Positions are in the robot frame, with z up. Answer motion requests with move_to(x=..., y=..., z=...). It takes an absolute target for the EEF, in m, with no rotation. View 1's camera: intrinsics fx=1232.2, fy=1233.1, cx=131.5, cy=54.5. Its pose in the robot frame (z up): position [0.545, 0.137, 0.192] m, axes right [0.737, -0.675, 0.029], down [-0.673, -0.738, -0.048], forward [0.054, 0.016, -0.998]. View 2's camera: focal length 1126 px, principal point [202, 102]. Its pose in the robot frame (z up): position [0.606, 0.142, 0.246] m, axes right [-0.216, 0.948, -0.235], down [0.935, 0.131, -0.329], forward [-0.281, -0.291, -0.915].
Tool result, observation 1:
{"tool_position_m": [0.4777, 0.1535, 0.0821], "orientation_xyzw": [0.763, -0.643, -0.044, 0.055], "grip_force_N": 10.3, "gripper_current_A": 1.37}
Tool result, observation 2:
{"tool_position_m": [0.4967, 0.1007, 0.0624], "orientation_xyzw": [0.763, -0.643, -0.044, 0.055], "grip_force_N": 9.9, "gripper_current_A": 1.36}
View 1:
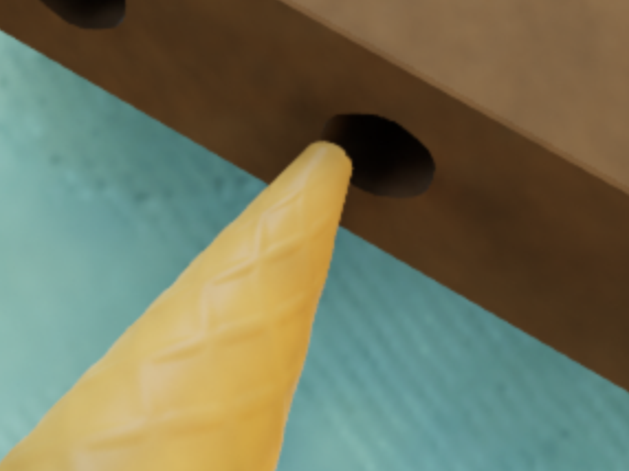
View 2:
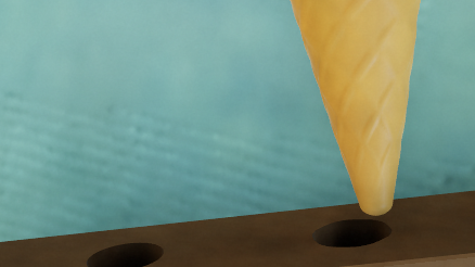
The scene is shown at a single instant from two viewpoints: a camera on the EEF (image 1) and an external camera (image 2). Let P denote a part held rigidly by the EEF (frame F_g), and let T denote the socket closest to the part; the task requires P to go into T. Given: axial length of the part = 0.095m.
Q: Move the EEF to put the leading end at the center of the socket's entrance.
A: move_to(x=0.4999, y=0.0963, z=0.0592)
